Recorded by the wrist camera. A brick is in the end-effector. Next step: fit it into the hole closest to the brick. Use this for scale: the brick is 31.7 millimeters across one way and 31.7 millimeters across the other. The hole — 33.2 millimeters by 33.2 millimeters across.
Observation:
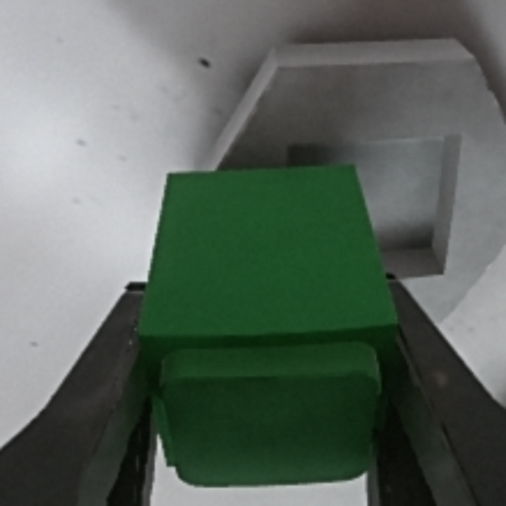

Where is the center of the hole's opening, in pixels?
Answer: [371, 215]
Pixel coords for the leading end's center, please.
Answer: [264, 241]
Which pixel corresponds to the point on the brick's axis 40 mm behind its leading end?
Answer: [271, 420]
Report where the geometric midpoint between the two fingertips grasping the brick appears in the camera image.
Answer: [264, 312]
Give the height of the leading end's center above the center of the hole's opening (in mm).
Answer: 9.1 mm
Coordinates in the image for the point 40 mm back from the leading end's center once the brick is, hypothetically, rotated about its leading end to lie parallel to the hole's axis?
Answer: [272, 407]
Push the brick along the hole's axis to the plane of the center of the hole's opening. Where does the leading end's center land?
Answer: [262, 215]
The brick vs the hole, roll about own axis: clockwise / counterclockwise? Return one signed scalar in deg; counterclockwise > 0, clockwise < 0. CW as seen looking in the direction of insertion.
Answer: 1
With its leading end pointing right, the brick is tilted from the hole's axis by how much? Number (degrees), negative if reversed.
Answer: 1
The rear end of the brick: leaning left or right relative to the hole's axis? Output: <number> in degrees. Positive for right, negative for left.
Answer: -1
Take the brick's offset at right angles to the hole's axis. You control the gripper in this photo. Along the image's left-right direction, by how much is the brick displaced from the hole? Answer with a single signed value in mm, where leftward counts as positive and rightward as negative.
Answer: +20.6 mm
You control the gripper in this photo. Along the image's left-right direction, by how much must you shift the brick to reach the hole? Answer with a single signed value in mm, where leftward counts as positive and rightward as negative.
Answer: -20.6 mm
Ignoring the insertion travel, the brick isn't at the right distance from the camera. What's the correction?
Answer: Move it farther from the camera.
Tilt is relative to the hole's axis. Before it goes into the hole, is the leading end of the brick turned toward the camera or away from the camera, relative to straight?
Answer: toward
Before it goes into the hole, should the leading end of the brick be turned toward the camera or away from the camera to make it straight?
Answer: away
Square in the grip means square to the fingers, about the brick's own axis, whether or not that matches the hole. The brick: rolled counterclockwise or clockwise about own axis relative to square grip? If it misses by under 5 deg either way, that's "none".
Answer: none
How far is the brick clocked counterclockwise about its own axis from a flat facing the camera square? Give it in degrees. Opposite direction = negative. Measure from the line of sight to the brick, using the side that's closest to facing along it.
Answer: 0
